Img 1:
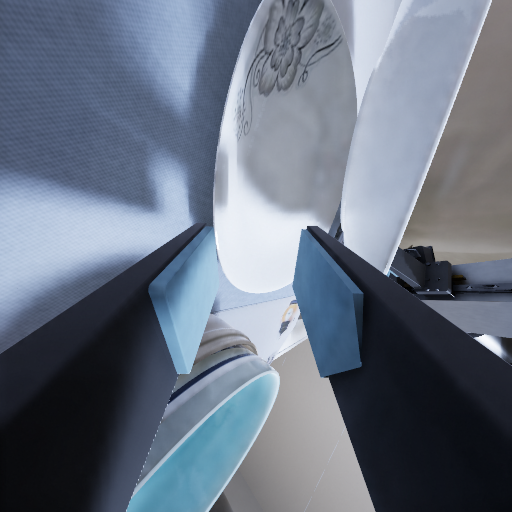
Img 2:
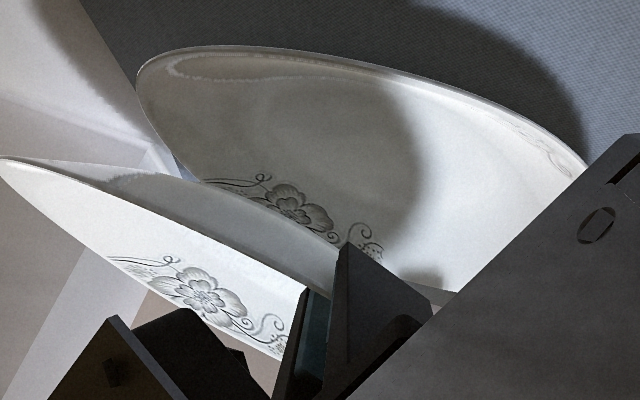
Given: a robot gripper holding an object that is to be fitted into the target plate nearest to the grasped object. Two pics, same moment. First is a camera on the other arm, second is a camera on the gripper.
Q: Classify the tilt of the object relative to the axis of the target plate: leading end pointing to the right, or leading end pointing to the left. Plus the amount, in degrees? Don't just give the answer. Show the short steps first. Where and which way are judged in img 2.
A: Leading end at (273, 253)
30 mm back along its center line: (240, 312)
If it were straight, that would be at (247, 315)
The difference has a component of 7.2 px to the left
At about 2.28 px/mm, that's 7.2 / 2.28 = 3.2 mm
Its rear end leans asin(3.2 / 30) = 6° that way, so its leading end points to the right
Final answer: 6 degrees right
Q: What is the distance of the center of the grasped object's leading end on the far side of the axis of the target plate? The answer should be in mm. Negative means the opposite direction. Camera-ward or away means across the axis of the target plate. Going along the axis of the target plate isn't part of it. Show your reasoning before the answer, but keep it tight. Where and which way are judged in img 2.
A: Img 2: leading end at (273, 253), target plate at (361, 203)
Img 1: leading end at (363, 162), target plate at (308, 193)
Let g be the gap along the axis, d the offset away from img 2's camera, and s the offset to the right in img 2
s ≈ -29.1 mm
In img 2 it looks 35.5 mm out along the axis: 0.93 g + 0.36 d + 0.02 s = 35.5
In img 1 it looks 37.3 mm out along the axis: 0.9 g - 0.36 d - 0.24 s = 37.3
Solving: g = 36.3 mm, d = 6.5 mm
Final answer: 6.5
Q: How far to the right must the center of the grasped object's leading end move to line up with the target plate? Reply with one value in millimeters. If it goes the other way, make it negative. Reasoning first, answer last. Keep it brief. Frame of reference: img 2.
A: Leading end at (273, 253), target plate at (361, 203)
Gap along the axis ≈ 36.3 mm
Pushed straight in, it lands at (302, 185)
Its miss has a component of 61.7 px to the left
Scale that way ≈ 2.12 px/mm
Offset = 61.7 / 2.12 = 29.1 mm
Final answer: 29.1
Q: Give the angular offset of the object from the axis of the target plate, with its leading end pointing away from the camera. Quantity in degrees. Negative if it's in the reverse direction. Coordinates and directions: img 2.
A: 1
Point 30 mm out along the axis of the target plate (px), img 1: (340, 197)
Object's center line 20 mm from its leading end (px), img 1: (395, 160)
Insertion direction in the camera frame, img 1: [-0.73, -0.35, 0.59]
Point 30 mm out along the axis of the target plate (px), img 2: (339, 261)
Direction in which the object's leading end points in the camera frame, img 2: [0.45, -0.82, 0.36]
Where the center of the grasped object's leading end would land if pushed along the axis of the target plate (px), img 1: (320, 162)
